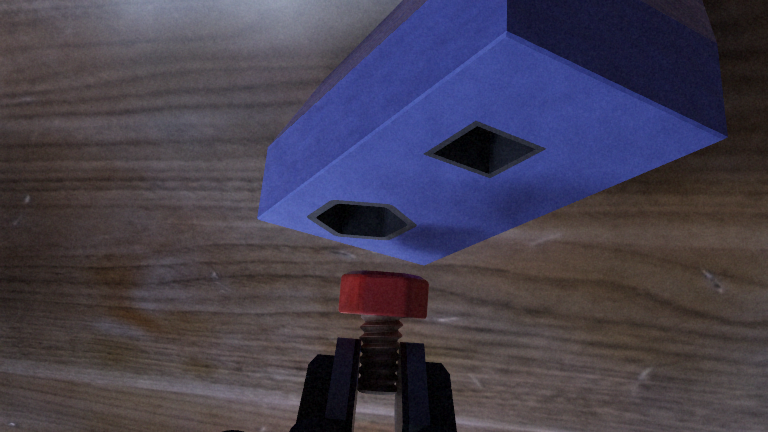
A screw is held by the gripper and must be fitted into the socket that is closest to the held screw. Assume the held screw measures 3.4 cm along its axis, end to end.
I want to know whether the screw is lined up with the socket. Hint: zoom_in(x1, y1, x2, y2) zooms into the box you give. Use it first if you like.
zoom_in(230, 102, 560, 432)
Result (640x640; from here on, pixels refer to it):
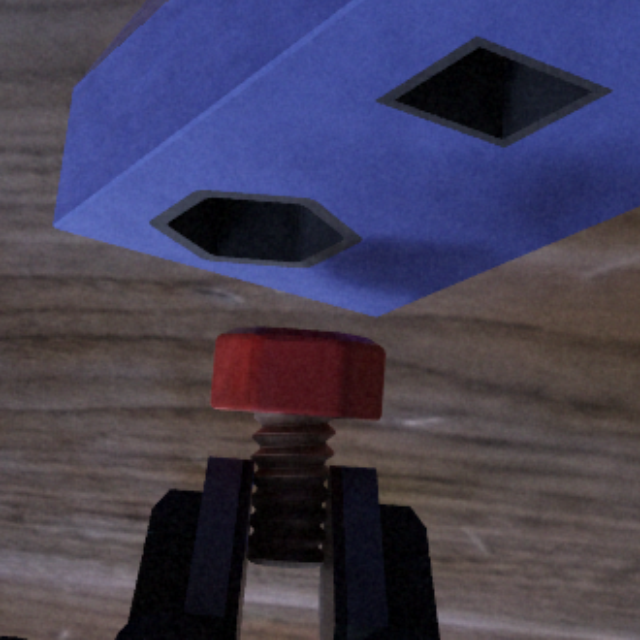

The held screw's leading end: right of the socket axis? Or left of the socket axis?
right

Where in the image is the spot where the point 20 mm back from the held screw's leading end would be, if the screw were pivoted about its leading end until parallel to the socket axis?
(291, 466)

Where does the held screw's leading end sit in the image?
(301, 332)

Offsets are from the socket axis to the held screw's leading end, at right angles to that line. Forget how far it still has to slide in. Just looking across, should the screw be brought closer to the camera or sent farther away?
closer

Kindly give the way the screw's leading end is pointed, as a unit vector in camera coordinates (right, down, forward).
[0.08, -0.99, 0.14]

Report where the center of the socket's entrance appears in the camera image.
(255, 231)

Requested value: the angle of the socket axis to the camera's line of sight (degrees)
68

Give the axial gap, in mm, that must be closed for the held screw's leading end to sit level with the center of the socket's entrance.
14.1 mm

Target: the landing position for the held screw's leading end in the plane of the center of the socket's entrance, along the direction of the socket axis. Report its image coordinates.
(308, 244)

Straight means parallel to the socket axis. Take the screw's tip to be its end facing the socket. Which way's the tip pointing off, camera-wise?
Toward the camera.

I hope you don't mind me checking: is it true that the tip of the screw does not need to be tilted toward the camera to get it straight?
Yes
